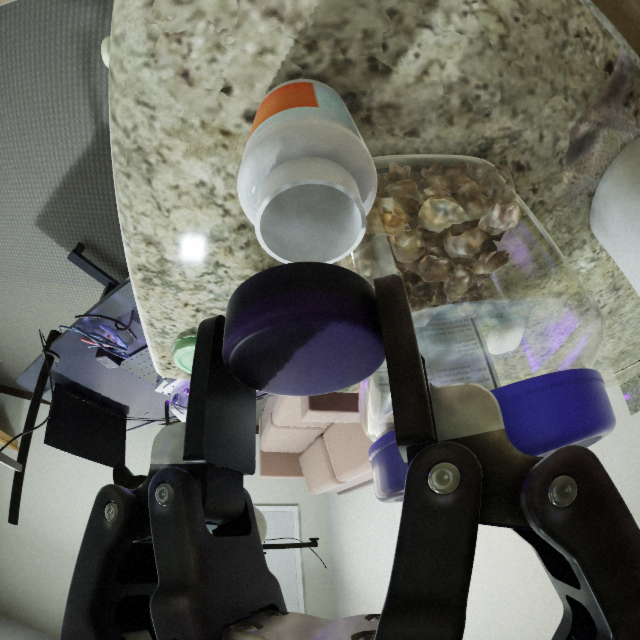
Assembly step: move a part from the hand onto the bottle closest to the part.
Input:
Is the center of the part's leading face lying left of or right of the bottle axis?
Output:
Left
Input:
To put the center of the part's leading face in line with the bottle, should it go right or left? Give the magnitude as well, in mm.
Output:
4 mm right
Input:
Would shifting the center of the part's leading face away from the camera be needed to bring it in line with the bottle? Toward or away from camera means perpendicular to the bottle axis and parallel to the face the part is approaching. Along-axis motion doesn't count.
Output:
No
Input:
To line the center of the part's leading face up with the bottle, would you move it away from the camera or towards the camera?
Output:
Towards
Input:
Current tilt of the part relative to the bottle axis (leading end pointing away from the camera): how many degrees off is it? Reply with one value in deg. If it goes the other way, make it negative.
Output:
0
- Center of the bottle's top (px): x=310, y=227
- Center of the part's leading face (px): x=303, y=315
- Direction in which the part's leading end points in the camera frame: [-0.09, -0.81, 0.59]
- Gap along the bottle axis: 28 mm
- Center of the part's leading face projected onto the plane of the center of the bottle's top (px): x=300, y=246
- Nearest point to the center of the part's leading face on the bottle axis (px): x=316, y=297
